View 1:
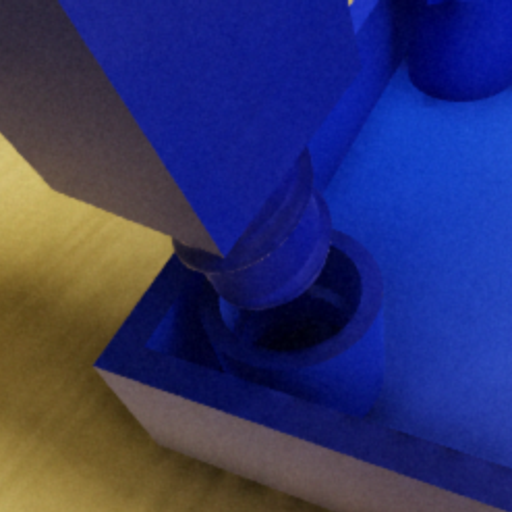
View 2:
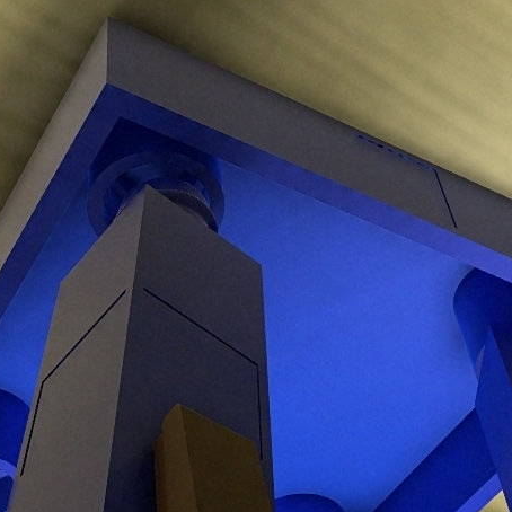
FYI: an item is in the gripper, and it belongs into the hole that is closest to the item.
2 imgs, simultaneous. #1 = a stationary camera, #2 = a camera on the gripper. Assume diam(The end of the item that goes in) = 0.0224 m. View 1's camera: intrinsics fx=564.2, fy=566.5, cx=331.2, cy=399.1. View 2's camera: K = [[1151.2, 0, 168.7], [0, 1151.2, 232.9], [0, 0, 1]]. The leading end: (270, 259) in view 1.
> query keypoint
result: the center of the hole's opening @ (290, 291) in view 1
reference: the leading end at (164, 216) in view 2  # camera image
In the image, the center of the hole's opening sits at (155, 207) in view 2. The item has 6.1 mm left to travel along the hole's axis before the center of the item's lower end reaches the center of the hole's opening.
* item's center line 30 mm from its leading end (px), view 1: (182, 97)
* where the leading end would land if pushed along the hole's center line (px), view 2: (164, 199)
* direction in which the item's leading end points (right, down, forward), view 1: [0.24, 0.40, 0.88]
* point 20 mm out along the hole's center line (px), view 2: (158, 263)
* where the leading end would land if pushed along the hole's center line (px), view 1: (276, 284)
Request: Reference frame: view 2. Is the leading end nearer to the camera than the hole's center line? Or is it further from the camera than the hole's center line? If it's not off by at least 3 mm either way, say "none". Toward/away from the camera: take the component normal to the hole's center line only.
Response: none
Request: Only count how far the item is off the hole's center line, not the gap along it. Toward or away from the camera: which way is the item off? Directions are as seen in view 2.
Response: Toward the camera
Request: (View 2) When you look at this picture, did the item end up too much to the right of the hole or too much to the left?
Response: right
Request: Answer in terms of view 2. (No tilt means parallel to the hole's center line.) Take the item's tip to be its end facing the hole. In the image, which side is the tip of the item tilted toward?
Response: Right
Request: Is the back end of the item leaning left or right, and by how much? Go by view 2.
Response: Left, 4°
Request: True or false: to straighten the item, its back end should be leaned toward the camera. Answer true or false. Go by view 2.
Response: false
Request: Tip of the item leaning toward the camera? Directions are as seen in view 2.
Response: No
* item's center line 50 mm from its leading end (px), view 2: (152, 343)
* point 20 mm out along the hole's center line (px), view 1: (268, 196)
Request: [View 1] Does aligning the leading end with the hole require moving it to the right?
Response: yes
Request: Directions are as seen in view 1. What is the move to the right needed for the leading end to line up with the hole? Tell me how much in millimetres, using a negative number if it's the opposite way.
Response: 2.0
